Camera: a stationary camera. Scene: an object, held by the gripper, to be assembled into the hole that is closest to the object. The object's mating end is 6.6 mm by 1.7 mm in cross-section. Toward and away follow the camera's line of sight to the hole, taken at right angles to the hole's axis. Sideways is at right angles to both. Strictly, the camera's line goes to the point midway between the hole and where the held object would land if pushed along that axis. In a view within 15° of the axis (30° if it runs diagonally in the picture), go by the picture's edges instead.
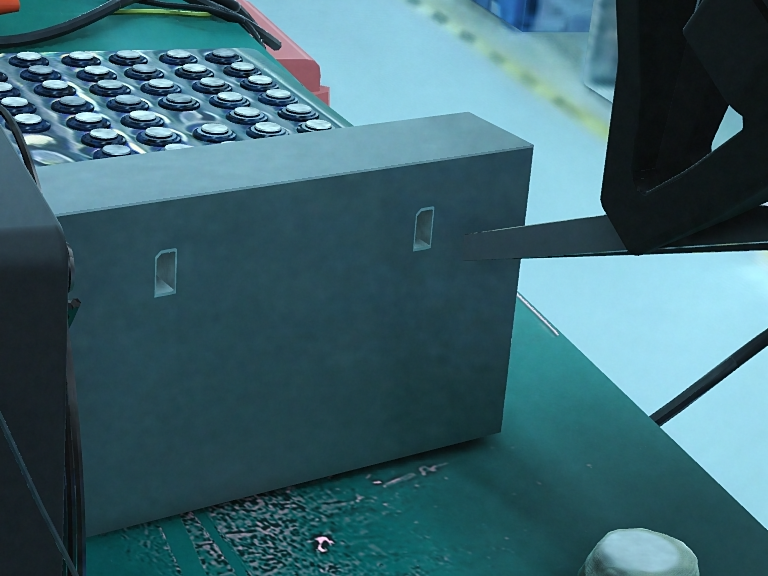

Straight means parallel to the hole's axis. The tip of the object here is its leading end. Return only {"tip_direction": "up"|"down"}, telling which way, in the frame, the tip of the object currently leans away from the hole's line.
{"tip_direction": "down"}

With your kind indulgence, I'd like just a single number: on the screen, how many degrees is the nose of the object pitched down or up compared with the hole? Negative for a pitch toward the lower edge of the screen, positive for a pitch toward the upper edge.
-19°

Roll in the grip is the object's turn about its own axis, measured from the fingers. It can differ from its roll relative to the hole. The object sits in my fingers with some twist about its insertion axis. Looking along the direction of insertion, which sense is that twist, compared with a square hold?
Clockwise

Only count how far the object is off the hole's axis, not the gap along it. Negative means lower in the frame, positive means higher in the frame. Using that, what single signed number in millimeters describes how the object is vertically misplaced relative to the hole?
+1.3 mm

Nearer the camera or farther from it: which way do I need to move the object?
Farther from it.

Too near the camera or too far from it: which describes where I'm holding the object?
Too near the camera.

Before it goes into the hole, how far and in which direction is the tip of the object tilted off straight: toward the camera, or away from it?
12° away from the camera

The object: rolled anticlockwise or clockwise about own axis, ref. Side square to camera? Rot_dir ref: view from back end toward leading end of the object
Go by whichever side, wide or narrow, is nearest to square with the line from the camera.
clockwise

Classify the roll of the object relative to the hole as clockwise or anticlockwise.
clockwise

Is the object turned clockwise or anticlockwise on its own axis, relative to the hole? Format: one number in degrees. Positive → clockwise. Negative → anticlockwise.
15

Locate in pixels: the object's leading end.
(463, 247)

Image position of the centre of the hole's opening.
(423, 228)

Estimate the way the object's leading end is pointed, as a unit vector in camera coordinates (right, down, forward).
[-0.54, 0.01, 0.84]

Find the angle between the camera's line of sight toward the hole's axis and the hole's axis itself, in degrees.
41°

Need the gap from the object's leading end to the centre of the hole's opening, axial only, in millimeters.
16.6 mm
